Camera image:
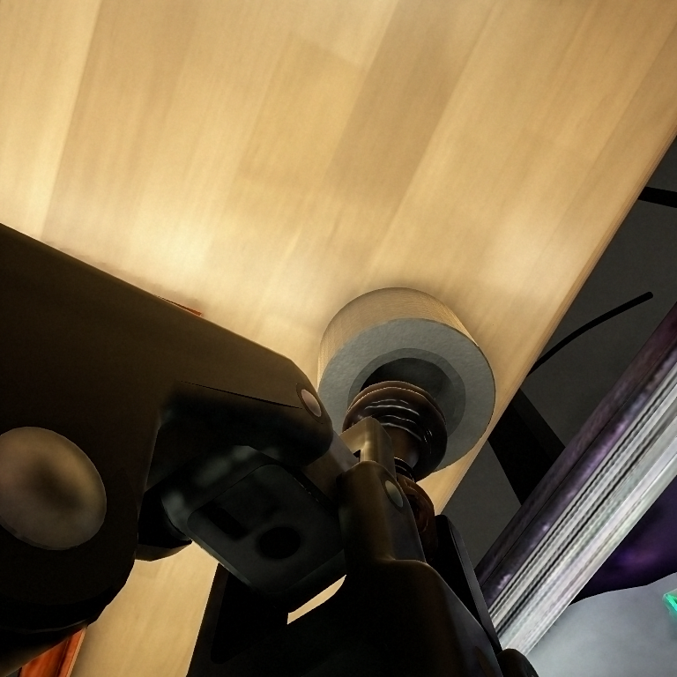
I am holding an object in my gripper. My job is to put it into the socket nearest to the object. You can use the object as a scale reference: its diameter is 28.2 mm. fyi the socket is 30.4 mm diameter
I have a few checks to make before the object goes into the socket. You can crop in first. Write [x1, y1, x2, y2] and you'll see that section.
[230, 280, 500, 550]
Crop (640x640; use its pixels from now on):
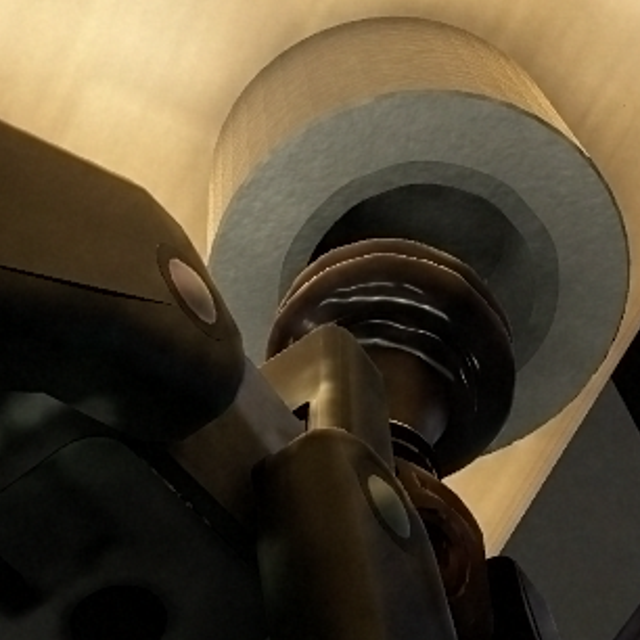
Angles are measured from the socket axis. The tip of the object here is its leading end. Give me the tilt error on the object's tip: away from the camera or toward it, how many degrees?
Away from the camera, 5.0°
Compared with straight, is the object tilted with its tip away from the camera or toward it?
It's tilted with its tip away from the camera.
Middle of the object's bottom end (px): [392, 344]
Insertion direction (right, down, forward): [-0.02, -0.35, 0.94]
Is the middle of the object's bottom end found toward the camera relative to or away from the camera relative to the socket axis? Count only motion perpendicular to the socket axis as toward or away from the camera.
Toward
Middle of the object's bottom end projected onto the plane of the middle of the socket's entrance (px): [377, 282]
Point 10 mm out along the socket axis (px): [430, 330]
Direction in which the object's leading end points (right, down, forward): [0.15, -0.31, 0.94]
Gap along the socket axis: 15.7 mm
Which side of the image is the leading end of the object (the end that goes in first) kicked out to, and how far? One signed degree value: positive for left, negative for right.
-9.3°
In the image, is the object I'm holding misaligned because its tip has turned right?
Yes
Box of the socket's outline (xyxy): [302, 183, 535, 393]
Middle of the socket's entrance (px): [419, 292]
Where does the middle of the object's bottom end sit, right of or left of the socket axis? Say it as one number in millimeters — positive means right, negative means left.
-4.9
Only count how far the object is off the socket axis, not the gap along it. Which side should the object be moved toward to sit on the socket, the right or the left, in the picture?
right
